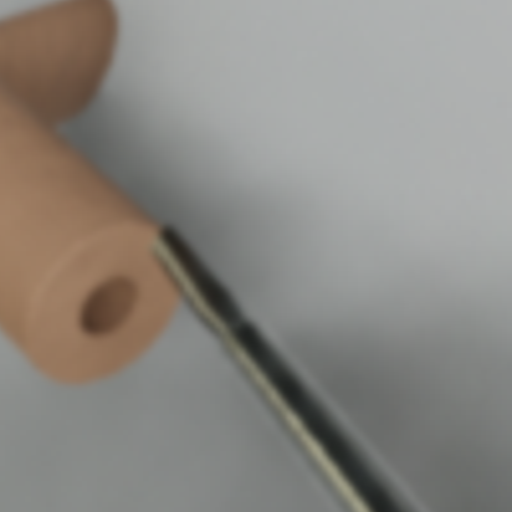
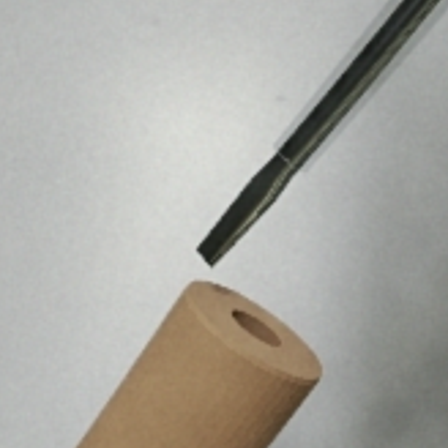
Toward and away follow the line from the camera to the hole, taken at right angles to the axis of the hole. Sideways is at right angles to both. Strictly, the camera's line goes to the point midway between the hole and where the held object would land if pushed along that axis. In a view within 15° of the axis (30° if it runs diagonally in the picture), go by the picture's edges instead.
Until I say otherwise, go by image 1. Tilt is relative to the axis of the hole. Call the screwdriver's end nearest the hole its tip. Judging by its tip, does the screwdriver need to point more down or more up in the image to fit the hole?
down

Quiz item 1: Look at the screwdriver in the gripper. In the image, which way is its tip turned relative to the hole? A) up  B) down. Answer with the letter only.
A

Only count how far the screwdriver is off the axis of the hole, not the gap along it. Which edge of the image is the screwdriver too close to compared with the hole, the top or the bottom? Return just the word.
top

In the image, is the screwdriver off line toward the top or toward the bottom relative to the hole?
Toward the top
